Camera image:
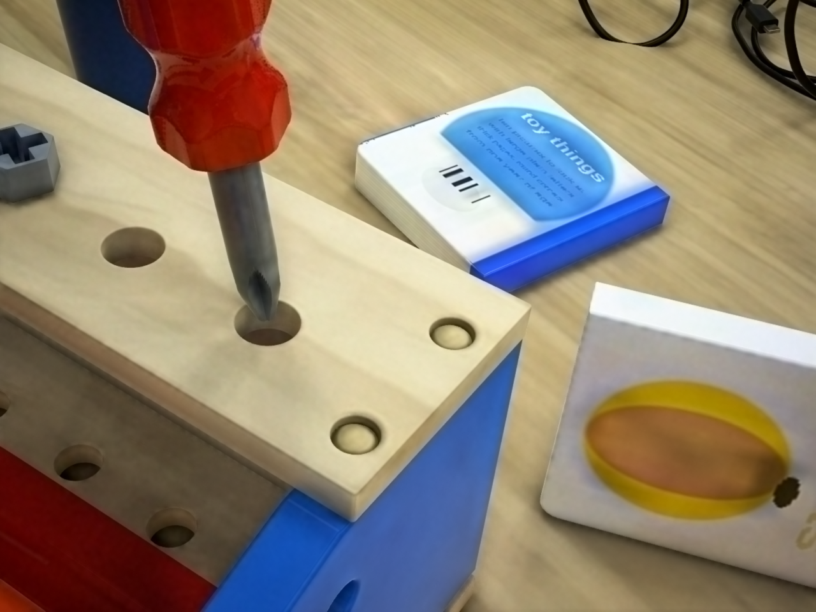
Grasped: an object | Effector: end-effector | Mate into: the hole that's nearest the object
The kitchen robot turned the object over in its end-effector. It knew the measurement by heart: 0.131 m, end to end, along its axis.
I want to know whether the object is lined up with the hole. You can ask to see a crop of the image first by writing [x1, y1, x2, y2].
[180, 210, 350, 380]
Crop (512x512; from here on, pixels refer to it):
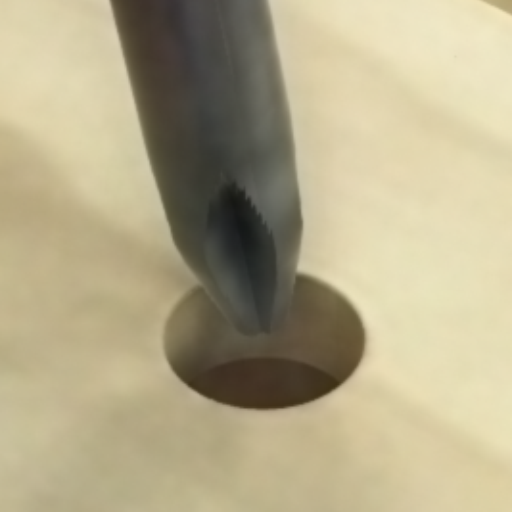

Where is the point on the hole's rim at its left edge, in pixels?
(163, 336)

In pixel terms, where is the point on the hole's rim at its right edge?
(364, 336)

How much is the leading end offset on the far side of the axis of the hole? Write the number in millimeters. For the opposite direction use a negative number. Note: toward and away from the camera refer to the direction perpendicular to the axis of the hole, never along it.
-1

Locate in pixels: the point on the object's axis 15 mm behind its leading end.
(228, 176)

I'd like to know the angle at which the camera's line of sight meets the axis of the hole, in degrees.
46°

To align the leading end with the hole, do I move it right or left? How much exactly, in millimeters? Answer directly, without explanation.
0 mm

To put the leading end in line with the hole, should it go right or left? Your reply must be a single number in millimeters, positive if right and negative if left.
0

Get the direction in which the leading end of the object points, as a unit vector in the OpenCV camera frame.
[0.06, 0.67, 0.74]

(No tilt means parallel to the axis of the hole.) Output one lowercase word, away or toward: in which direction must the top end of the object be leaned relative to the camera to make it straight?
away

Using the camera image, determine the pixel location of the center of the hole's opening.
(264, 336)

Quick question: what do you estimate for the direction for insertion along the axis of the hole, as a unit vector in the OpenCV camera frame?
[-0.08, 0.73, 0.68]

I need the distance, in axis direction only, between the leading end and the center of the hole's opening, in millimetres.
2 mm

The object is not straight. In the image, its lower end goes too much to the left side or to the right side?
right

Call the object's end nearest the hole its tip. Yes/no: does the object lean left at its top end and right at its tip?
yes

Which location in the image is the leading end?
(260, 318)

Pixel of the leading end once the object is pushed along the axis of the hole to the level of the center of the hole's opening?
(260, 341)
